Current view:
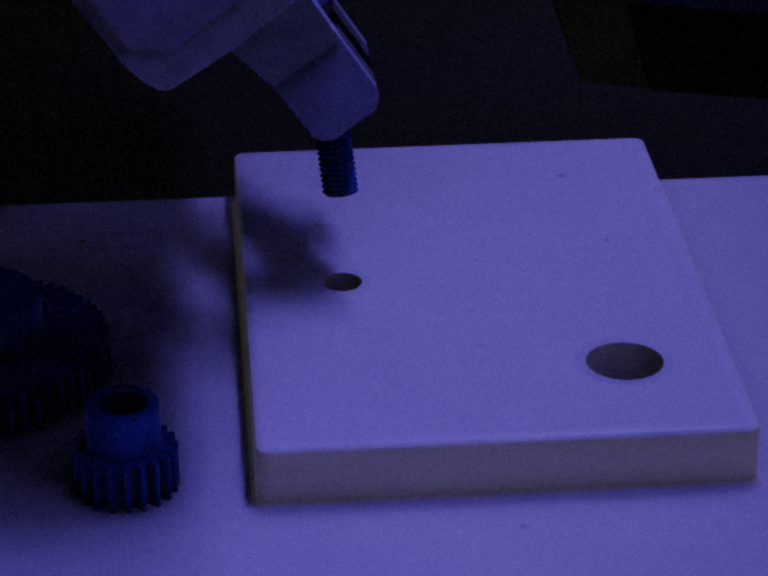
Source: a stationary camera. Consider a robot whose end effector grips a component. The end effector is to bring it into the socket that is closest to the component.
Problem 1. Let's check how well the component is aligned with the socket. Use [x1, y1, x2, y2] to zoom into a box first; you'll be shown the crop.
[200, 70, 460, 330]
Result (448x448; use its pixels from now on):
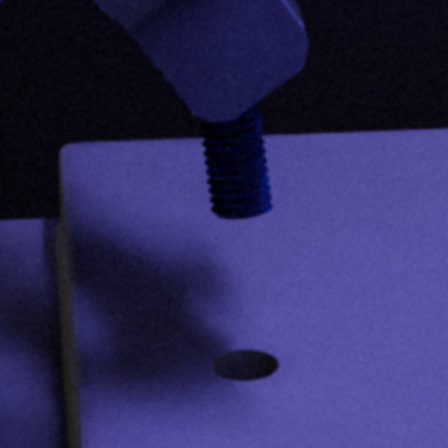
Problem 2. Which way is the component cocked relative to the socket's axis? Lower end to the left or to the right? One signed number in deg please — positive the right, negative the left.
6
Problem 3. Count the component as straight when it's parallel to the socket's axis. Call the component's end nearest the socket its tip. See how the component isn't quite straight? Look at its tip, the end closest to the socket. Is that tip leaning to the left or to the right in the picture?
Right
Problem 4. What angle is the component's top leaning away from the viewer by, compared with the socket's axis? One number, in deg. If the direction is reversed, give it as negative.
7
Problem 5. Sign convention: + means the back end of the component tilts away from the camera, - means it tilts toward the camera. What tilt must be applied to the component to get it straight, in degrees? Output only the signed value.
-7
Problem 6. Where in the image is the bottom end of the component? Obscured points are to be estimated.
(242, 210)
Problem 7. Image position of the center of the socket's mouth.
(244, 364)
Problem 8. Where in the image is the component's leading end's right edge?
(273, 206)
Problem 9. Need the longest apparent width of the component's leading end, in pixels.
62
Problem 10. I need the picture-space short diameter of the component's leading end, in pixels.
19
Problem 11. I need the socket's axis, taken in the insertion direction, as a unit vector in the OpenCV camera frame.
[0.01, 0.89, 0.46]
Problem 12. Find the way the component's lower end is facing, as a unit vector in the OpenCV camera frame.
[0.11, 0.93, 0.34]
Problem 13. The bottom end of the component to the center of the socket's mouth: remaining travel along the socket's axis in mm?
22.6 mm
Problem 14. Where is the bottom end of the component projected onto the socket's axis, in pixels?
(242, 212)
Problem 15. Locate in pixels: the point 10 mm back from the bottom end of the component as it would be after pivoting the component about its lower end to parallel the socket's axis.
(241, 141)
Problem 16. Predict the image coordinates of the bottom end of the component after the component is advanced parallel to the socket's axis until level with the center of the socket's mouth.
(244, 362)
